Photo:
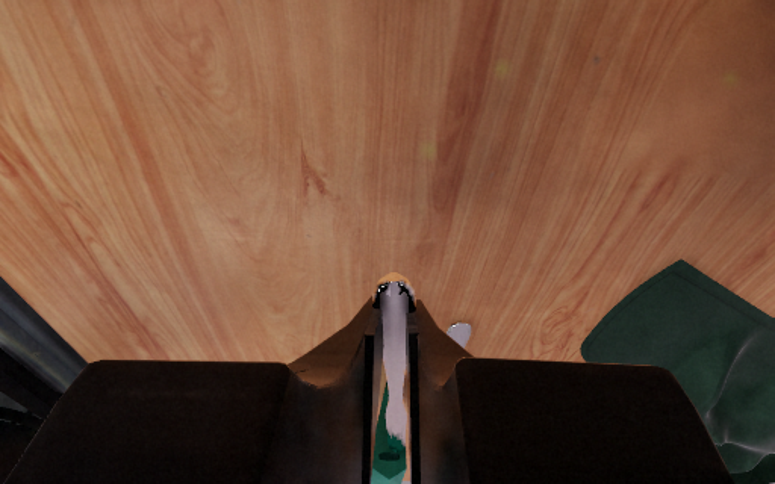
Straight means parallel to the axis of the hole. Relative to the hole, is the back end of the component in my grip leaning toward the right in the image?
No
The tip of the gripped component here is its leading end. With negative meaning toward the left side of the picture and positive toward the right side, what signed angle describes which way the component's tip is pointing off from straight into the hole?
+5°
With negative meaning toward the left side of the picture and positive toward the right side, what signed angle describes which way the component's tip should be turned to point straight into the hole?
-5°
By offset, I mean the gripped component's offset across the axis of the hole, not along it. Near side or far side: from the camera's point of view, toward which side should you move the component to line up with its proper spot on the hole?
Near side
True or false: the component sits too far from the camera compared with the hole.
True
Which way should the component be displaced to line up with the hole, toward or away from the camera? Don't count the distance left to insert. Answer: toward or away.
toward
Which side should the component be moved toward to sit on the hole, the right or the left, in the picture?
left
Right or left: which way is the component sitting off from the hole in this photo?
right
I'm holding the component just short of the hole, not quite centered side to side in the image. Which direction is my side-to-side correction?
Leftward.
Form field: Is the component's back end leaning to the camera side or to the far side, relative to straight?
The back end leans 3° to the camera side.
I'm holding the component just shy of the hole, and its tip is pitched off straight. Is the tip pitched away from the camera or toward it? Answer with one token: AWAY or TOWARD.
AWAY
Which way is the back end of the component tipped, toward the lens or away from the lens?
Toward the lens
